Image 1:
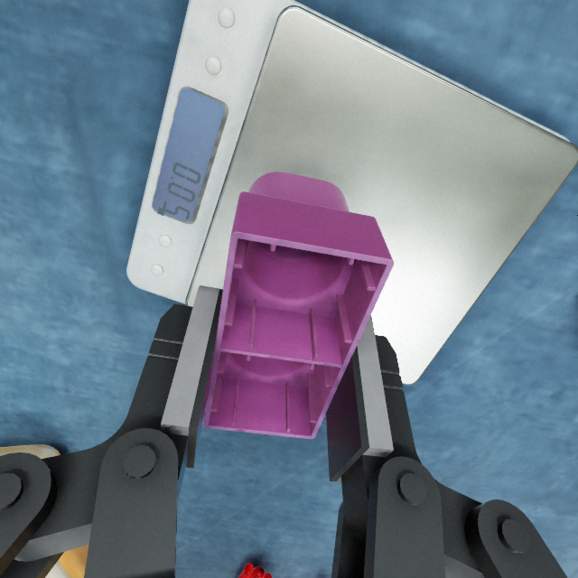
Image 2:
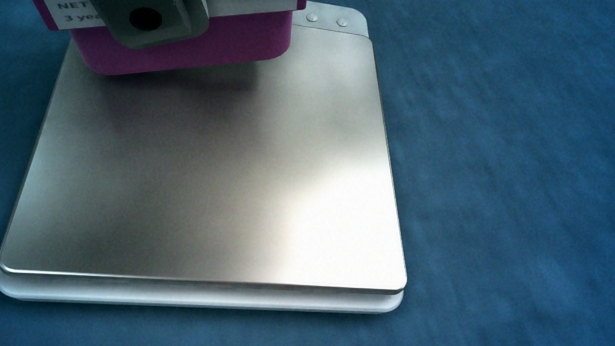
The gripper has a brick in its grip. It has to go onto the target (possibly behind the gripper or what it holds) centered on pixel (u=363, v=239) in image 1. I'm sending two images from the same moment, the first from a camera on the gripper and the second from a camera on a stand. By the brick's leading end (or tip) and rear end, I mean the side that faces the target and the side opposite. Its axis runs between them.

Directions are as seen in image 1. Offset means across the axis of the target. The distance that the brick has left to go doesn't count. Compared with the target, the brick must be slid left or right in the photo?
Right

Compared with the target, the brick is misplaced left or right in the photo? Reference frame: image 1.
Left

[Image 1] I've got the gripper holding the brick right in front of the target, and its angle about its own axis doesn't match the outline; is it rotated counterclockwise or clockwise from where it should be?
It's rotated 10° counterclockwise from where it should be.

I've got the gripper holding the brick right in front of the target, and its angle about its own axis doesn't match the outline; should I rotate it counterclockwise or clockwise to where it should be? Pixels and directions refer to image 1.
Rotate it 10° clockwise.

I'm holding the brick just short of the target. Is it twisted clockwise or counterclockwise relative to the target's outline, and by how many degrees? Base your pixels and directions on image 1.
Counterclockwise, 10 degrees.

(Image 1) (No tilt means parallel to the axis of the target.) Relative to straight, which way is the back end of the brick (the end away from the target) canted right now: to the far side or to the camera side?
Far side

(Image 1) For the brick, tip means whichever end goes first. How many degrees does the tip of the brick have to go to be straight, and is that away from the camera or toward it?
10°, away from the camera

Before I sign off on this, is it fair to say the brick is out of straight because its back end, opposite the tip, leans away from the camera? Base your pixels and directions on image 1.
Yes
